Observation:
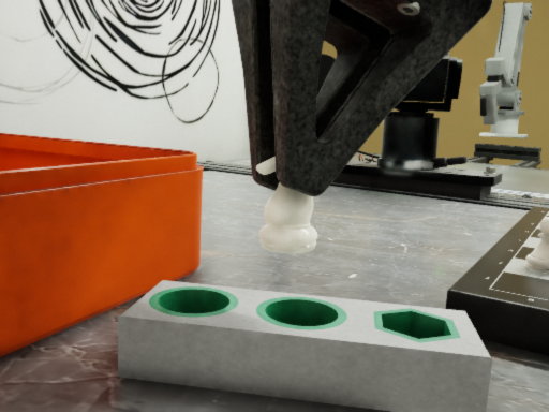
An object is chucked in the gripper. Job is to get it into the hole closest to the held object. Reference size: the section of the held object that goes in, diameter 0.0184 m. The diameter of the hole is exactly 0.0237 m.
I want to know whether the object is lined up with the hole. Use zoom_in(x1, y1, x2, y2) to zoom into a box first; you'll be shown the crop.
zoom_in(200, 130, 420, 350)
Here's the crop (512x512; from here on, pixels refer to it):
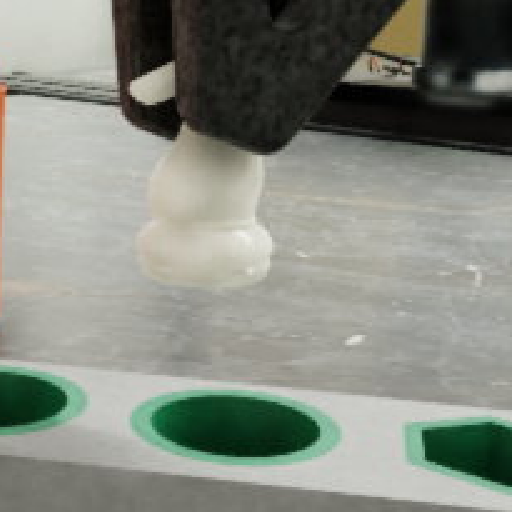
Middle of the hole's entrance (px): (235, 424)
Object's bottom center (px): (203, 273)
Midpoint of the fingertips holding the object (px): (200, 119)
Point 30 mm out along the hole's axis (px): (249, 213)
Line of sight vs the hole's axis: 69.5°
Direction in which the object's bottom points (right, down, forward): [-0.03, 0.99, 0.16]
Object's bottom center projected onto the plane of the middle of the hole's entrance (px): (194, 423)

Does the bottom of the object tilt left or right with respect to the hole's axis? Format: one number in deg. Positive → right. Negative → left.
1.7

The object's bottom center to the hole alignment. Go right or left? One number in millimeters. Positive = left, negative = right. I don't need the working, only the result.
-6

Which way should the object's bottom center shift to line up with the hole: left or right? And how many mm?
6 mm right

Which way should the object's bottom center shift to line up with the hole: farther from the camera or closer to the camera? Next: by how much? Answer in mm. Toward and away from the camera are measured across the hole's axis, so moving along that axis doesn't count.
1 mm farther

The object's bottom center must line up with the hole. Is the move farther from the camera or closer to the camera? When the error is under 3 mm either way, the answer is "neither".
neither
